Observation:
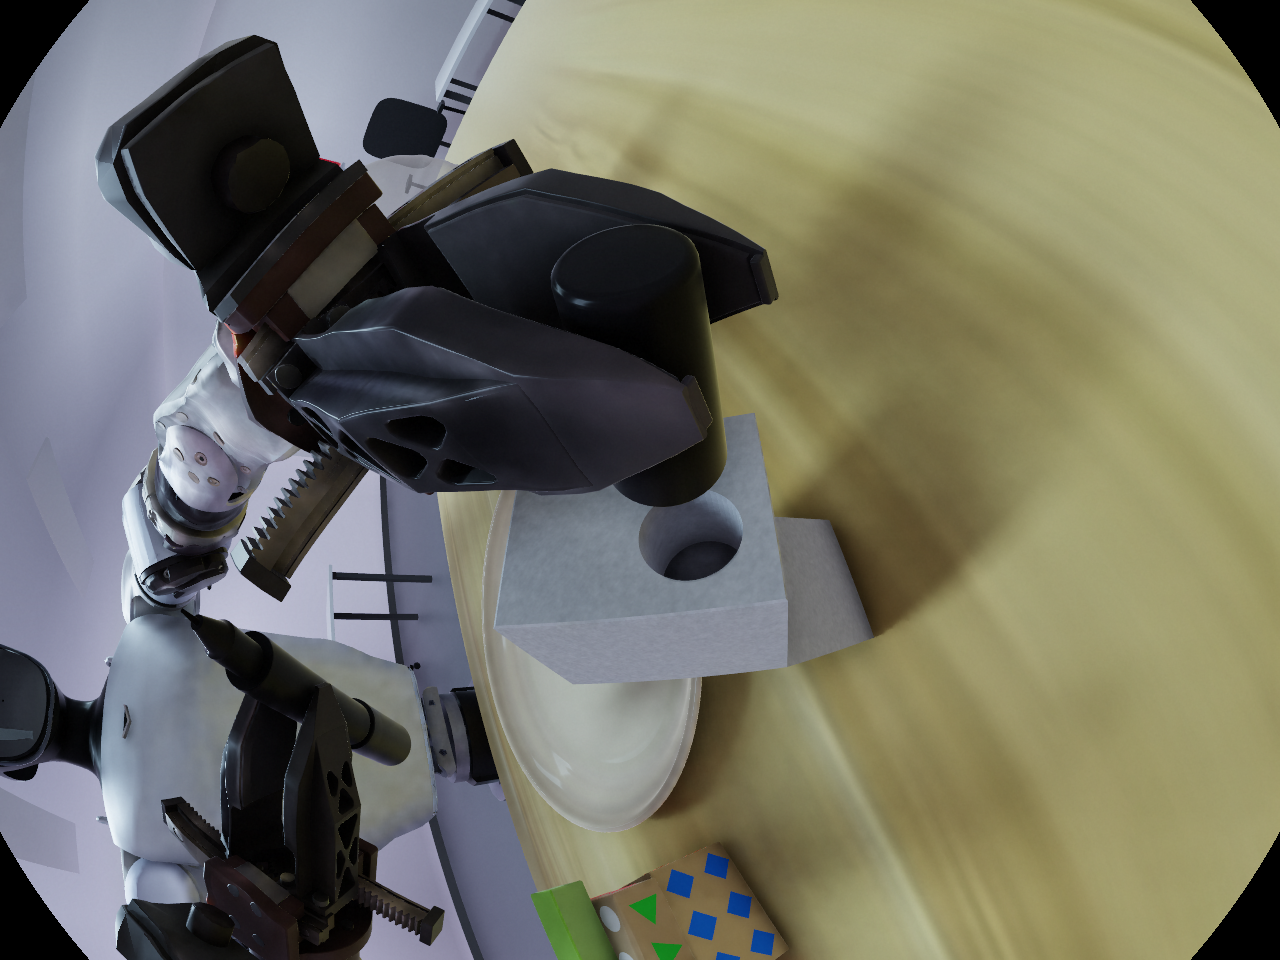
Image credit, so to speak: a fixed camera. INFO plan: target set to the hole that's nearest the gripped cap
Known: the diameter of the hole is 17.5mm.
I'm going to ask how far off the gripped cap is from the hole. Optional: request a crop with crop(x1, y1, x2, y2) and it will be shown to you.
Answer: crop(460, 130, 980, 650)
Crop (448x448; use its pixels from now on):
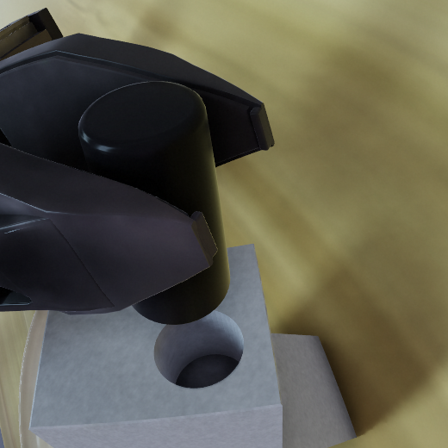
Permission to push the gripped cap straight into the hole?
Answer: No. Tilt the gripped cap's tail end 4.1 degrees left and 5.0 degrees farther from the camera, pivoting on its leading end. Then slide it straight in.
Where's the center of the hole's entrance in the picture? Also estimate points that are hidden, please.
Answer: x=198, y=346
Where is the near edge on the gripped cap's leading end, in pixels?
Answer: x=192, y=323
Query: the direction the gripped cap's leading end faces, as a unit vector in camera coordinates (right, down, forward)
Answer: [0.17, 0.55, 0.82]
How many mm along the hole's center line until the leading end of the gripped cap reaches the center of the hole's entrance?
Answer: 19.8 mm
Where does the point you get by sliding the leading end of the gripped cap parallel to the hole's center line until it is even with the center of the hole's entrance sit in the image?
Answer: x=199, y=345
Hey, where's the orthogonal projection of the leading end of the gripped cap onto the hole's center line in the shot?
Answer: x=175, y=281
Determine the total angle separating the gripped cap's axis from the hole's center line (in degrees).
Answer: 6.5
